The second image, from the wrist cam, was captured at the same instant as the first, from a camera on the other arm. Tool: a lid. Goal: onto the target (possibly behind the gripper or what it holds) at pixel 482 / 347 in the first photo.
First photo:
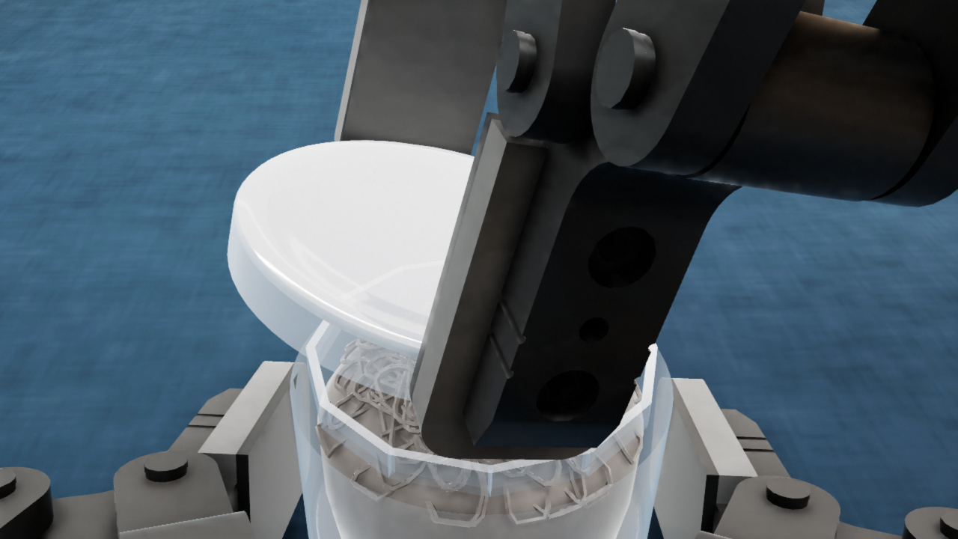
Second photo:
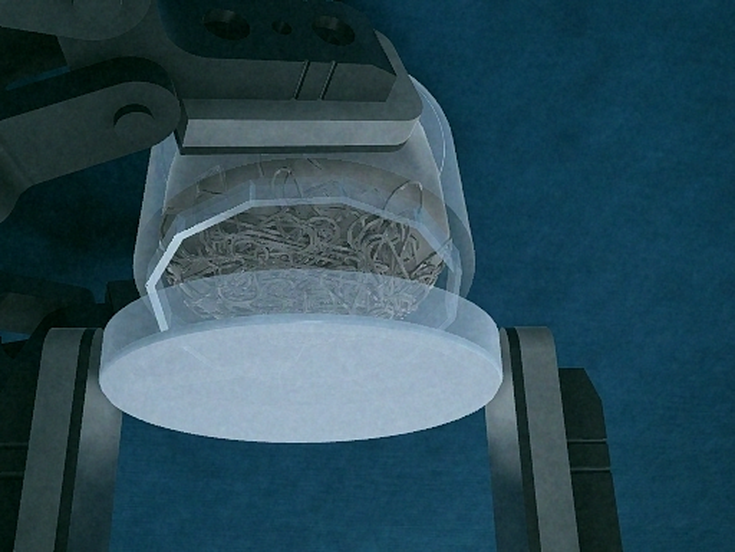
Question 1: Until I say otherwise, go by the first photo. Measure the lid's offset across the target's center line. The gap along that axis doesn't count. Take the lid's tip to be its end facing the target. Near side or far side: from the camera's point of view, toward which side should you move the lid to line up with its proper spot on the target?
Far side

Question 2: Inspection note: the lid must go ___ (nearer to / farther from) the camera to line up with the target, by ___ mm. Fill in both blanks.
Farther from, 1.9 mm

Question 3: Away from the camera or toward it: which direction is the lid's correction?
Away from the camera.

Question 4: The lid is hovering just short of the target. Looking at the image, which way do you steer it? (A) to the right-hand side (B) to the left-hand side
A

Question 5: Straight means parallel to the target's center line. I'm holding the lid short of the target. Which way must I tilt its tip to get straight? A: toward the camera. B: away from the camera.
B

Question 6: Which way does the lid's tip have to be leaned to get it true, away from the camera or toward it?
Away

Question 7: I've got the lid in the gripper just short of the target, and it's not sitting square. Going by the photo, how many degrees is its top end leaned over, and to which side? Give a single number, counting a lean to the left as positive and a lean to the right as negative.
-13°

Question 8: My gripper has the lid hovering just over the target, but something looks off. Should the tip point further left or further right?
Further right.

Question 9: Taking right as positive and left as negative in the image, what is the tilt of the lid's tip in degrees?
-13°
